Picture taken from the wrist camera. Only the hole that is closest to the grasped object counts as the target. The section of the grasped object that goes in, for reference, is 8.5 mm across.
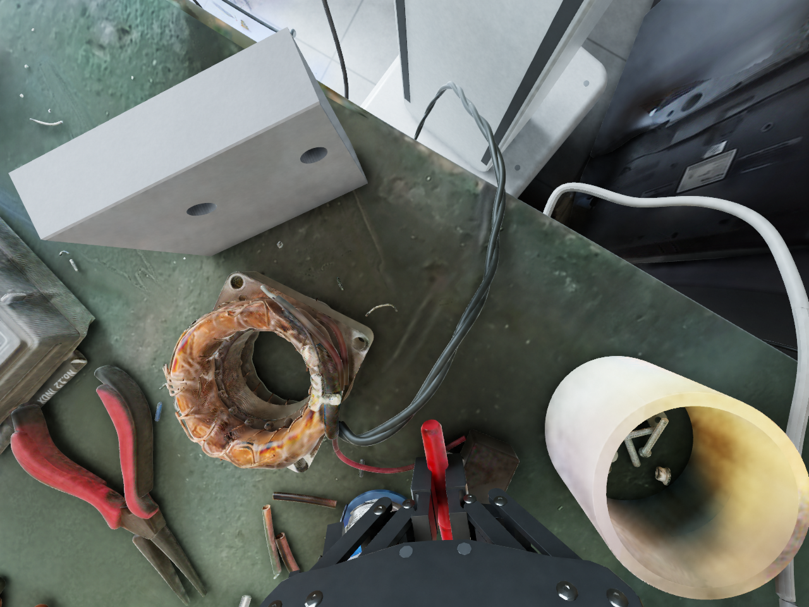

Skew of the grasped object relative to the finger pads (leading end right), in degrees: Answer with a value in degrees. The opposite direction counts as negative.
-1
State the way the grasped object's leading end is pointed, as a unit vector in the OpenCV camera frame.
[-0.19, -0.95, -0.24]
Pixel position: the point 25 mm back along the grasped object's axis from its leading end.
(440, 477)
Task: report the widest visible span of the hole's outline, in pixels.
29
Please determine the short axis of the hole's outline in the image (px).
14
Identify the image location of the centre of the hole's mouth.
(314, 155)
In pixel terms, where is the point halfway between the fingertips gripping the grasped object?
(441, 472)
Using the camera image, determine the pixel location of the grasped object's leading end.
(430, 424)
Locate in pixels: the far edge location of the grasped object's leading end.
(428, 418)
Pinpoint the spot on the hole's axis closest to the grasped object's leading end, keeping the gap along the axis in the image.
(430, 424)
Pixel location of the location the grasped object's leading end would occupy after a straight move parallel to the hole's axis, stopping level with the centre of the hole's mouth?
(313, 155)
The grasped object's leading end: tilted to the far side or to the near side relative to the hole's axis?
Near side
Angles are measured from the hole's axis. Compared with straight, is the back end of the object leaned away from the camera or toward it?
Away from the camera
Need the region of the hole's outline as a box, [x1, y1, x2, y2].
[300, 147, 327, 163]
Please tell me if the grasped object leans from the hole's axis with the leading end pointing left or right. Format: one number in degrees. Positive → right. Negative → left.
11
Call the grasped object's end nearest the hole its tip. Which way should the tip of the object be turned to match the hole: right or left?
Left
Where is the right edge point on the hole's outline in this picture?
(327, 150)
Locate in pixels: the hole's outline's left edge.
(300, 160)
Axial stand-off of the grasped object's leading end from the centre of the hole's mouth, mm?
112 mm
